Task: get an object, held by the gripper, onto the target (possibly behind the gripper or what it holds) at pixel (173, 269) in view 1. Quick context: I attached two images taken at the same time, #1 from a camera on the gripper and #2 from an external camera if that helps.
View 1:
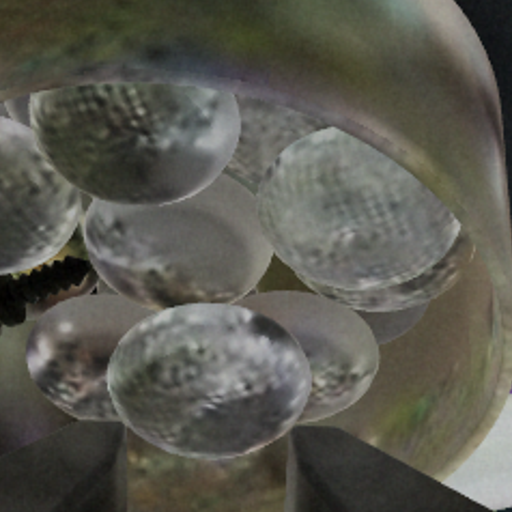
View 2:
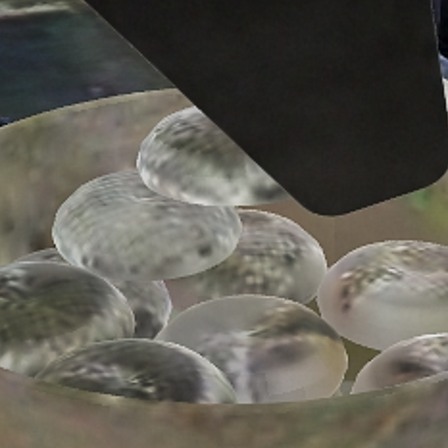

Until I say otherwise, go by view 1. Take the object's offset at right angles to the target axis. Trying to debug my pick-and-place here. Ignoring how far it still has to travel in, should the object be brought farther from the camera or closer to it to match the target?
Farther
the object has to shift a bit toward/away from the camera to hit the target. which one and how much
away, 0.7 mm
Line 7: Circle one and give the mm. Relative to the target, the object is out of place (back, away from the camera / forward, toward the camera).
Forward, toward the camera, 0.7 mm
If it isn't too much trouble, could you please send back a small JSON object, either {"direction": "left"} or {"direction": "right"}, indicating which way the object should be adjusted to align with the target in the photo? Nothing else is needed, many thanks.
{"direction": "left"}
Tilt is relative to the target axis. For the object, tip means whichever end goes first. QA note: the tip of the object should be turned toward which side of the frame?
Right
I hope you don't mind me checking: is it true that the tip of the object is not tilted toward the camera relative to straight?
Yes
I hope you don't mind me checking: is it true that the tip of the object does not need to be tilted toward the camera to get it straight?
No
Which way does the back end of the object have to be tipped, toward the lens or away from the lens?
Away from the lens
